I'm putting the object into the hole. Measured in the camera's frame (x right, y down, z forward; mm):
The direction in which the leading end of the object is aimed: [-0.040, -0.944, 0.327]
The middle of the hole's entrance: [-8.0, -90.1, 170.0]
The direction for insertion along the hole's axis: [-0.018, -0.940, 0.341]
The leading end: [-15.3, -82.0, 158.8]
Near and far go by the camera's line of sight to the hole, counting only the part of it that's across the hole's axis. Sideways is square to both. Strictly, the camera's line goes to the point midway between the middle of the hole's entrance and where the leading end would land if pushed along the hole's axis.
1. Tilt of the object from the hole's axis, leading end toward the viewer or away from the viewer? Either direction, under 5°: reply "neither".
neither
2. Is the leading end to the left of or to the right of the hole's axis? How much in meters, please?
left, 0.0081 m
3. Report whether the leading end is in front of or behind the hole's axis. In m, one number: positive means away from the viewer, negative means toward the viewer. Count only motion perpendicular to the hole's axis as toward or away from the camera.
-0.0072
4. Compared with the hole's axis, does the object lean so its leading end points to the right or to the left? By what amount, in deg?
left, 1°
